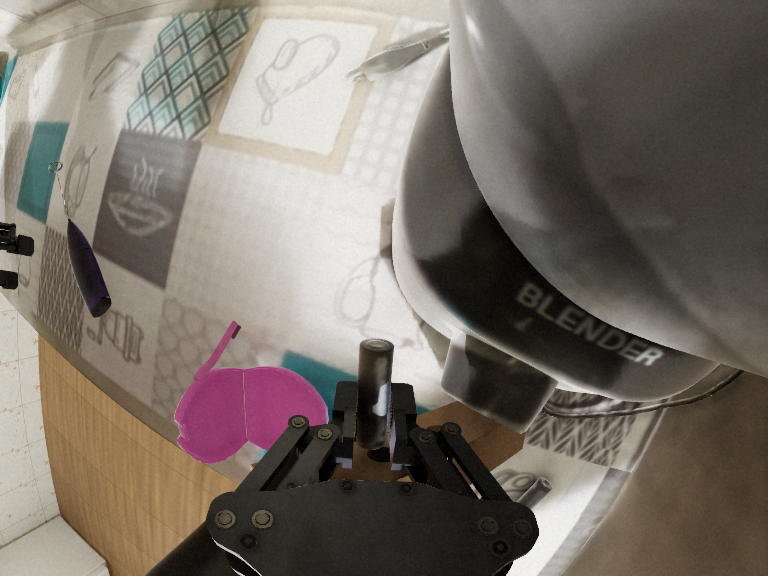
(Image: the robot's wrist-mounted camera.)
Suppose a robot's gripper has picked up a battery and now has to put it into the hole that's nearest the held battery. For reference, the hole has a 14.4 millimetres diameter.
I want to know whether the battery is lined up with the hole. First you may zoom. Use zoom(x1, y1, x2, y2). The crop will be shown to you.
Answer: zoom(320, 320, 490, 490)
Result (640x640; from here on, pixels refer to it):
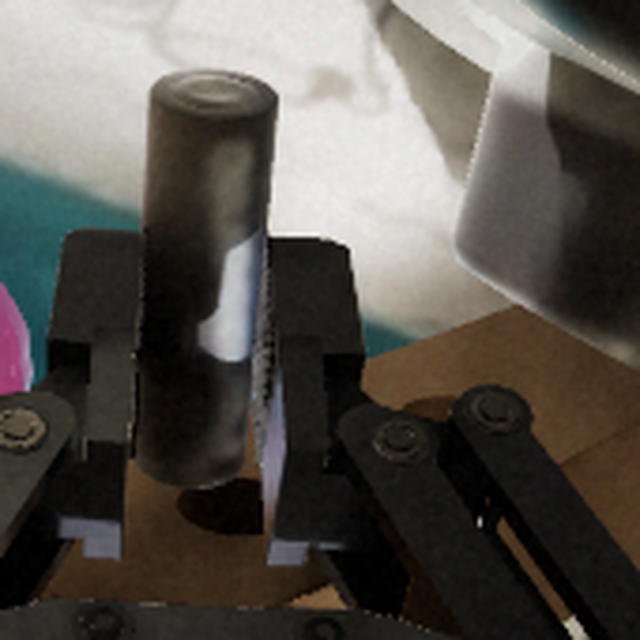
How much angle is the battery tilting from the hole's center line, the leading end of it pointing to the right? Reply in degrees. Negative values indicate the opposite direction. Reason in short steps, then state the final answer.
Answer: Leading end at (187, 463)
30 mm back along its center line: (203, 244)
If it were straight, that would be at (201, 225)
The difference has a component of 3.9 px to the right
At about 9.22 px/mm, that's 3.9 / 9.22 = 0.4 mm
Its rear end leans asin(0.4 / 30) = 1° that way, so its leading end points to the left
Final answer: -1
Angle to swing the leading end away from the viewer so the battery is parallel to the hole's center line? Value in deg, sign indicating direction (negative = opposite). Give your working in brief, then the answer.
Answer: Leading end at (187, 463)
30 mm back along its center line: (203, 244)
If it were straight, that would be at (201, 225)
The difference has a component of 14.7 px toward the viewer
At about 2.99 px/mm, that's 14.7 / 2.99 = 4.9 mm
Its rear end leans asin(4.9 / 30) = 9° that way, so its leading end points away from the viewer
Final answer: -9
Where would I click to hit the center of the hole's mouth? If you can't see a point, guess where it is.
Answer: (236, 505)
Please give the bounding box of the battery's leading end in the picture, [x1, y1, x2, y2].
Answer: [131, 431, 243, 498]
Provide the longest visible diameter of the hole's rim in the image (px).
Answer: 121 px
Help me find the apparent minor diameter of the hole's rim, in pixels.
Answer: 58 px
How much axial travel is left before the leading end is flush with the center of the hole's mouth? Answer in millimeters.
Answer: 6.6 mm
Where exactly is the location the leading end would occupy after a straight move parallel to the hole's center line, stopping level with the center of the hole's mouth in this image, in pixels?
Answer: (185, 511)
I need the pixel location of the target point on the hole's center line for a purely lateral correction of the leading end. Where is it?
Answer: (240, 458)
